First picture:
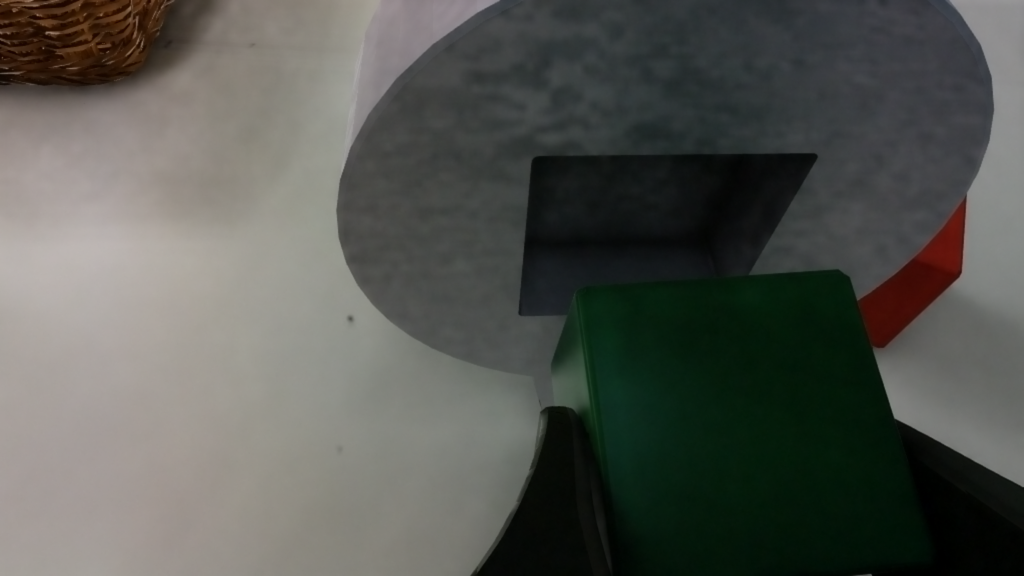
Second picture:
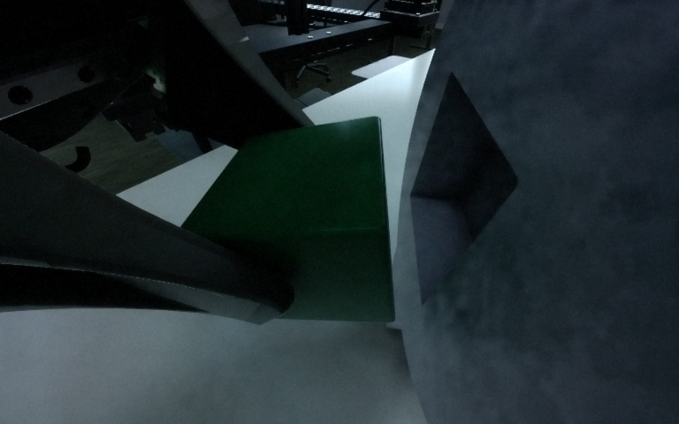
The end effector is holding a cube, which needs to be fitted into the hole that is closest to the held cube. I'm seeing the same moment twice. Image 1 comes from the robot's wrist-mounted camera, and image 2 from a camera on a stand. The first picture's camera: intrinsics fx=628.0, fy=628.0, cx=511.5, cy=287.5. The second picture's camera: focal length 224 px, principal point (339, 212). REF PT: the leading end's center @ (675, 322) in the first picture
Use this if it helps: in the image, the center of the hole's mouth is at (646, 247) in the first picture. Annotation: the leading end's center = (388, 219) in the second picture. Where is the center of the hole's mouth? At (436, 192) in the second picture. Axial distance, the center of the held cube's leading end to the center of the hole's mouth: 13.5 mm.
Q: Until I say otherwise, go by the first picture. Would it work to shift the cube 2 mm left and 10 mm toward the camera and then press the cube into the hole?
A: No. Swing the cube's back end 2° right and 12° toward the camera, pivoting on its leading end. Then make that move, and guide it straight in.
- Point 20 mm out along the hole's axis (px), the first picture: (664, 327)
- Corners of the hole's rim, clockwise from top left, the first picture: (531, 156), (820, 153), (727, 310), (518, 316)
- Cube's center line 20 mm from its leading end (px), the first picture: (693, 416)
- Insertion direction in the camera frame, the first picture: [-0.06, -0.82, 0.57]
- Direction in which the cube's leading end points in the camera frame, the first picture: [-0.09, -0.92, 0.38]
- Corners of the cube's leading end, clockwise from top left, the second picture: (380, 113), (388, 215), (395, 324), (387, 230)
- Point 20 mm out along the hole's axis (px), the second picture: (372, 186)
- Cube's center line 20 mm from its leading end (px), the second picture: (330, 223)
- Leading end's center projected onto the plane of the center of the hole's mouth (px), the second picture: (430, 223)
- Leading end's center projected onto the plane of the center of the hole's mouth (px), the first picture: (663, 270)

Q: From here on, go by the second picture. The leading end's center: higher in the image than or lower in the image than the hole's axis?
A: Lower

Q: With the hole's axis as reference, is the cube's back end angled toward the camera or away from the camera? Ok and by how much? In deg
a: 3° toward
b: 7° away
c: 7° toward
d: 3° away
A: b

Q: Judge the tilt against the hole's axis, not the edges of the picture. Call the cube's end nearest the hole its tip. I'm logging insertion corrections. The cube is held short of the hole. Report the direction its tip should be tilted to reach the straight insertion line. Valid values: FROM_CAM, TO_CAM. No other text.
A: FROM_CAM
